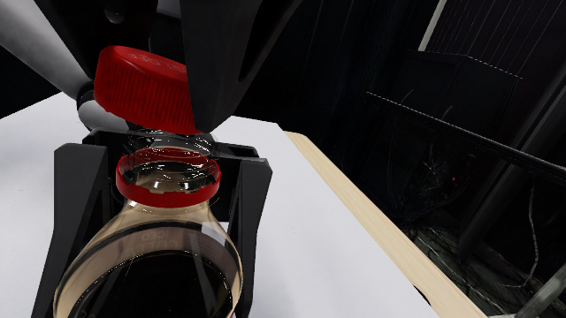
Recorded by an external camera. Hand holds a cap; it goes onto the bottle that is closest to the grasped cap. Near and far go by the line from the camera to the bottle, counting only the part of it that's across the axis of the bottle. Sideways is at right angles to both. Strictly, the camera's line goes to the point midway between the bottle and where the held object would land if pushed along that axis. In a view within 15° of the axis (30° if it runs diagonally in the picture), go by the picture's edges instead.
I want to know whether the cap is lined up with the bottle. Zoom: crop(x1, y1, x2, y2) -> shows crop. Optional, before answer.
crop(20, 0, 300, 280)
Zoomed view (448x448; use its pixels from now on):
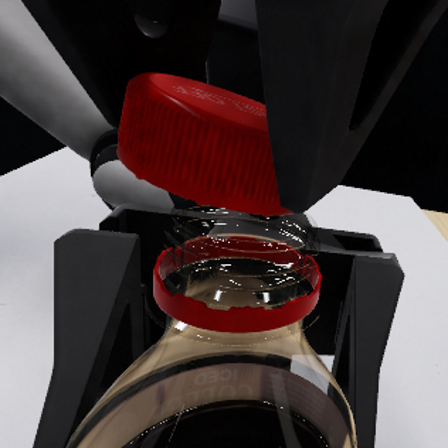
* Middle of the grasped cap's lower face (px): (223, 177)
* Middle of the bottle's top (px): (249, 215)
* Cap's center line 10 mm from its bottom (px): (237, 122)
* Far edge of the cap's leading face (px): (228, 154)
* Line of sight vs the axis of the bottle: 68°
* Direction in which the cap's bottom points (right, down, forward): [-0.40, 0.85, 0.33]
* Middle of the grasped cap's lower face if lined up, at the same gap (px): (253, 180)
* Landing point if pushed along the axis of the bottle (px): (221, 214)
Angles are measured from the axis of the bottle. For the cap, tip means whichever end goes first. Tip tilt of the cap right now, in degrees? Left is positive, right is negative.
+9°
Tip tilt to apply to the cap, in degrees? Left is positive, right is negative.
-9°
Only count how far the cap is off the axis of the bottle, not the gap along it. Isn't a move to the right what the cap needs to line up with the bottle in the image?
Yes
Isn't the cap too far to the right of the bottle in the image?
No
